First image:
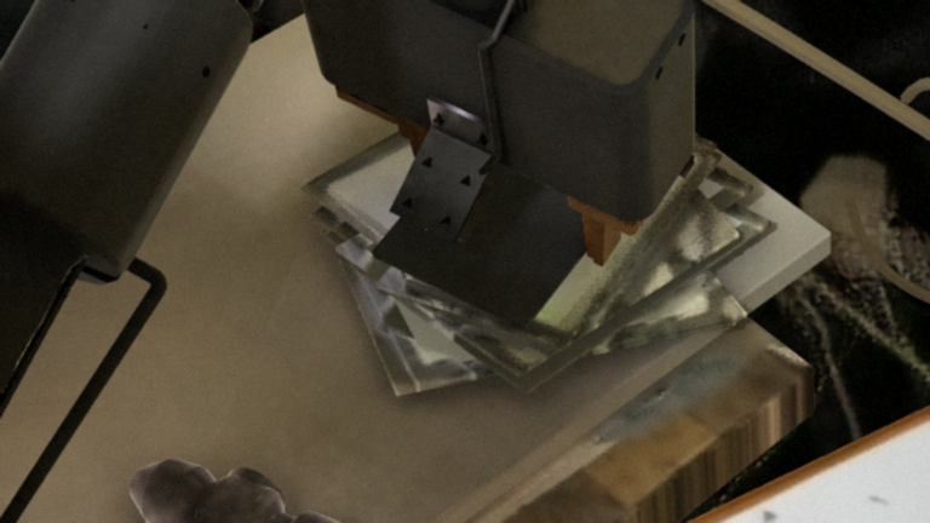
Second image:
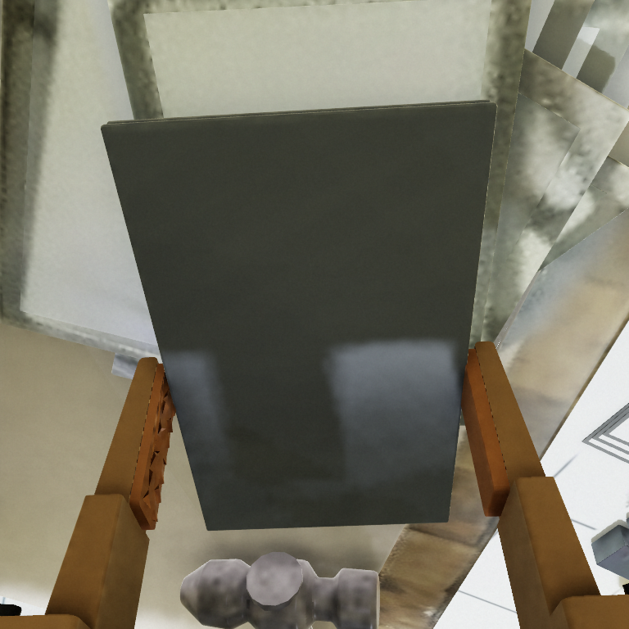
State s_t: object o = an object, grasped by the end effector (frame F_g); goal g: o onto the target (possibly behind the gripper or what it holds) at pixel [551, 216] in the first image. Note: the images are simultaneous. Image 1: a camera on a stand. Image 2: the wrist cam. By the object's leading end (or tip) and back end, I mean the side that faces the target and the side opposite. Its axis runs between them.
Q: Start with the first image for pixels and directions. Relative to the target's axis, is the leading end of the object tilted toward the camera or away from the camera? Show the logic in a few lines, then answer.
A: If it were straight, the object would be seen about 47° from end-on
It's seen about 41° from end-on
Its back end leans 47 - 41 = 6° toward the camera, so its leading end points away from the camera
Answer: Away

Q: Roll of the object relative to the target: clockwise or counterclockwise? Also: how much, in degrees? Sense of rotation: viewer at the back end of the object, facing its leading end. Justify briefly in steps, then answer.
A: Across its leading end, its midline runs from (451, 159) to (603, 231)
Matched to the target, that would run from (451, 160) to (603, 230)
So it's rolled about 0°
Answer: 0°

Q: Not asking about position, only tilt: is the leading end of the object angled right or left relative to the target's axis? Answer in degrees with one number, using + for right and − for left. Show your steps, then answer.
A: Leading end at (526, 195)
10 mm back along its center line: (527, 177)
If it were straight, that would be at (524, 175)
The difference has a component of 2.4 px right
At about 2.65 px/mm, that's 2.4 / 2.65 = 0.9 mm
Its back end leans asin(0.9 / 10) = 5° that way, so its leading end points left
Answer: -5

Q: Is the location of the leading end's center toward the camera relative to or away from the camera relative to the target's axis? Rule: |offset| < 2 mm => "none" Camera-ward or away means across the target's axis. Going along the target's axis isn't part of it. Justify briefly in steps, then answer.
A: The first image: leading end at (526, 195), target at (551, 216)
The second image: leading end at (315, 363), target at (324, 250)
Let g be the gap along the axis, d the offset away from the first image's camera, and s the offset to the right in the first image
s ≈ -8.6 mm
In the first image it looks 9.1 mm out along the axis: 0.72 g + 0.69 d = 9.1
In the second image it looks 25.1 mm out along the axis: 0.49 g - 0.56 d - 0.67 s = 25.1
Solving: g = 24.9 mm, d = -12.8 mm
Answer: Toward

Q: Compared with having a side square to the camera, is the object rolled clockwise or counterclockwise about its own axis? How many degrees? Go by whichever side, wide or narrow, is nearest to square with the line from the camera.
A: 30° clockwise
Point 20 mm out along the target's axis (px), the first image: (547, 179)
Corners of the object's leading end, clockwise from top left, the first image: (528, 67), (677, 135), (524, 331), (371, 256)
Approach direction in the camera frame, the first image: [0.09, 0.71, 0.70]
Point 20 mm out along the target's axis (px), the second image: (313, 294)
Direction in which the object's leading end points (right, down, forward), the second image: [0.00, -0.59, 0.81]
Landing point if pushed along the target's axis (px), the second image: (328, 303)
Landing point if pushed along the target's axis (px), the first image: (531, 241)

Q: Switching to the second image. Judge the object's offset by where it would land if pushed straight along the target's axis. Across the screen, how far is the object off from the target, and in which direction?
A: 3.8 mm to the right
